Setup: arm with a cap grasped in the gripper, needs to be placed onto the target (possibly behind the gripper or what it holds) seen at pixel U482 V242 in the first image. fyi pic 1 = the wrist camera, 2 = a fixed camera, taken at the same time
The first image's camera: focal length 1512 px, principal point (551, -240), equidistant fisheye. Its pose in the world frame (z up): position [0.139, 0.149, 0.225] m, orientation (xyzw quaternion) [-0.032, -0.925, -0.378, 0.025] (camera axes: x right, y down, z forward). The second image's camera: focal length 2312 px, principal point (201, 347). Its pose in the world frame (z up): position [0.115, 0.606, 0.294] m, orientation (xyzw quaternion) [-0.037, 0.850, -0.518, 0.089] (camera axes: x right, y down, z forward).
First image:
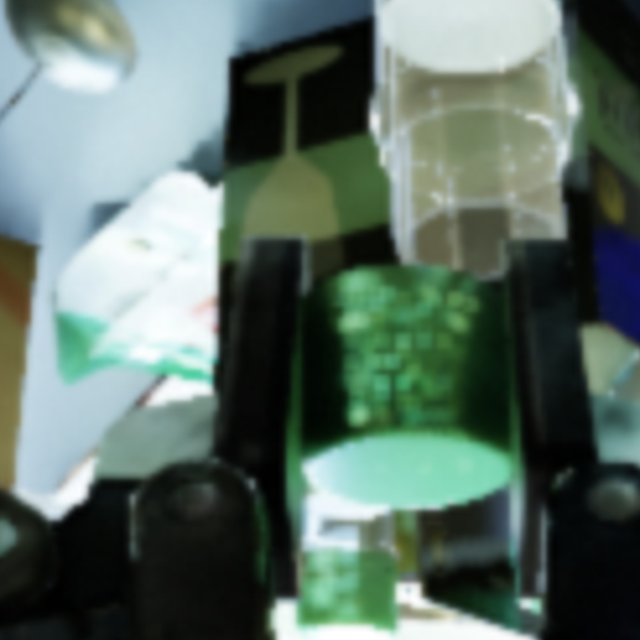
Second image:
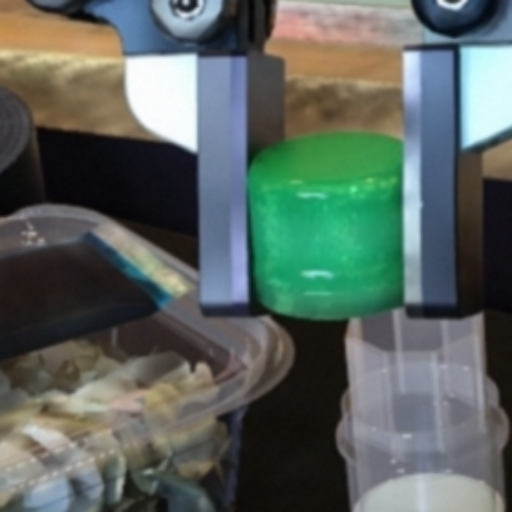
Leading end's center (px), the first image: (402, 317)
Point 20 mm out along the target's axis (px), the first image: (491, 401)
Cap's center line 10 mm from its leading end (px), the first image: (404, 394)
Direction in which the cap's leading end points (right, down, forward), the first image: [-0.08, -0.65, 0.76]
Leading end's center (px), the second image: (341, 287)
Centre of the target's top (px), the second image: (415, 324)
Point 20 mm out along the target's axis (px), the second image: (405, 198)
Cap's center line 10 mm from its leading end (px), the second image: (337, 221)
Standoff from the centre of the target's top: 7.7 mm
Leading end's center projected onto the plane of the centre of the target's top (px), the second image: (346, 335)
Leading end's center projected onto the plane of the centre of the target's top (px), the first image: (400, 258)
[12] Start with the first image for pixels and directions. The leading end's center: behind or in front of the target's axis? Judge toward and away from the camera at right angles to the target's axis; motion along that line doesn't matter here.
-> Behind
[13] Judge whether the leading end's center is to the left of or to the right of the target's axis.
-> Left
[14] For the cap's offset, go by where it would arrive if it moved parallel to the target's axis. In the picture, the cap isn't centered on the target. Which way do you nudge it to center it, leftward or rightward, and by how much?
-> Rightward, 9.5 mm
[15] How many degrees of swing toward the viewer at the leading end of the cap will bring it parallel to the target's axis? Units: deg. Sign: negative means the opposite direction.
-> 4
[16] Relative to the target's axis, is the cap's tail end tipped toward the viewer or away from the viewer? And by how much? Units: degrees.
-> 4 degrees toward
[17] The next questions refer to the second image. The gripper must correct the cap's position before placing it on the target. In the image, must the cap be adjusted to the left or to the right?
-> To the right
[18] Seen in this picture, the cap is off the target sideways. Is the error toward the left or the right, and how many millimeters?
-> Toward the left, 10.1 mm
